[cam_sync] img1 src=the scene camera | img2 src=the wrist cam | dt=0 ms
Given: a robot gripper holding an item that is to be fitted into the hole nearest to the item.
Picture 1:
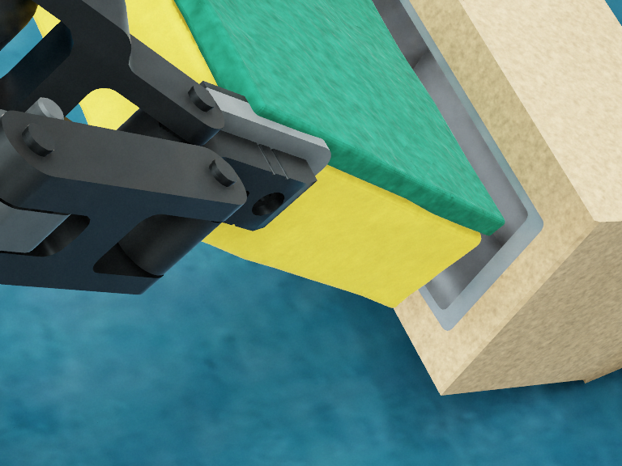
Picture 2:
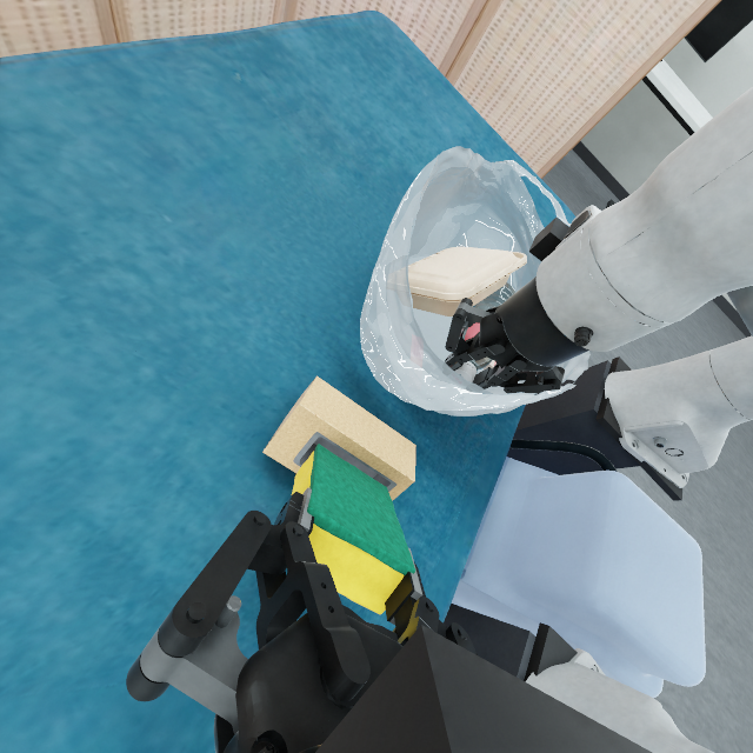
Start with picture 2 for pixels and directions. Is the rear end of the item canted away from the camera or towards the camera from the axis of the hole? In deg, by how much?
towards, 21°
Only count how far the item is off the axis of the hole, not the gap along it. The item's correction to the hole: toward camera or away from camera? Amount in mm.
Toward camera, 2 mm.
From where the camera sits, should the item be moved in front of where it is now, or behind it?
in front
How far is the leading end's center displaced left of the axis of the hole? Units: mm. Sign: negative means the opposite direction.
0
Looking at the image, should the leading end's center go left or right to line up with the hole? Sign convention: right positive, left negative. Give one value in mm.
0
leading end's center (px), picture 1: (380, 149)
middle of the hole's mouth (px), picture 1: (411, 143)
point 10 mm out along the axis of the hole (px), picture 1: (378, 143)
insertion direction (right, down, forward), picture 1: [0.77, -0.03, 0.64]
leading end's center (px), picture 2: (341, 481)
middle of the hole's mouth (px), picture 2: (344, 472)
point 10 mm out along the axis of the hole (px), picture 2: (341, 481)
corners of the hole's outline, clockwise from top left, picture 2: (320, 435), (391, 482), (366, 506), (297, 462)
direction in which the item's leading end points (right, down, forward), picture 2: [-0.13, -0.14, 0.98]
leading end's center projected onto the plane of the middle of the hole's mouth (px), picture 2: (343, 474)
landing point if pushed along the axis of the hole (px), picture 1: (408, 149)
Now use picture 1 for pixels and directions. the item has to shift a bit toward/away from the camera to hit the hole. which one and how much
toward, 1 mm
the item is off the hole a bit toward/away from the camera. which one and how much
away, 1 mm
